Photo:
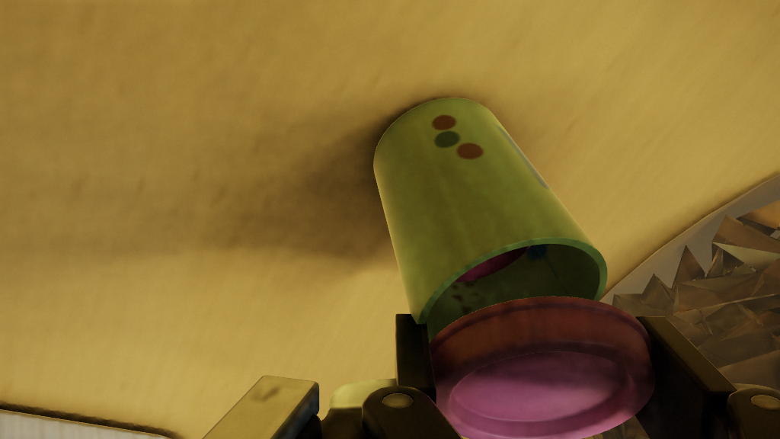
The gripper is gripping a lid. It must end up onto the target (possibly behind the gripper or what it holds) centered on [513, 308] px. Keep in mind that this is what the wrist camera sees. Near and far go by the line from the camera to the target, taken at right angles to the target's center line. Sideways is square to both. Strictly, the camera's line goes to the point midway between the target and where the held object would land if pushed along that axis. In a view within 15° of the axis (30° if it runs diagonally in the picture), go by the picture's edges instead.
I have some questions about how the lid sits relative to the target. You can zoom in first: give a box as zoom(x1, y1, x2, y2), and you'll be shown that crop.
zoom(330, 29, 740, 439)
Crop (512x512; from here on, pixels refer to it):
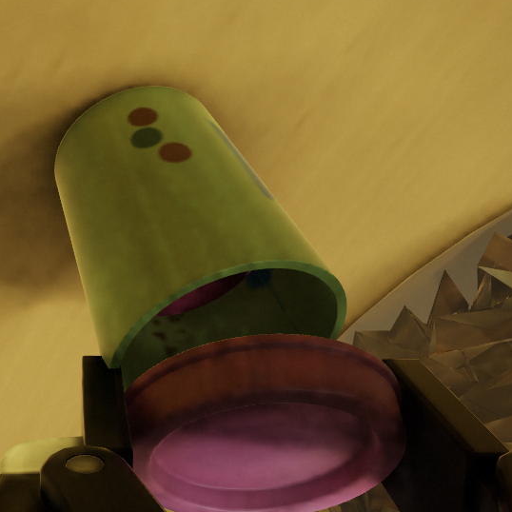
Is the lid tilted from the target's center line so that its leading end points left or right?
Right
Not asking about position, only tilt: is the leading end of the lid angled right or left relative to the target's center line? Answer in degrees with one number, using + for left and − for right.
-15
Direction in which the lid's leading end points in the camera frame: [-0.01, -0.75, 0.66]
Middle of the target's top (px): (229, 349)
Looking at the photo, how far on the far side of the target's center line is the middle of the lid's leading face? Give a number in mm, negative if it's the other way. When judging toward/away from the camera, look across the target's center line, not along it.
6
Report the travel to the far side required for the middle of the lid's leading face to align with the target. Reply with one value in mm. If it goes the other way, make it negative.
-6
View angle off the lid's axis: 61°
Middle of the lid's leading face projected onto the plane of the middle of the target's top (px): (232, 367)
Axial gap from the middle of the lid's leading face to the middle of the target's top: 10 mm
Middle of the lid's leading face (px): (255, 414)
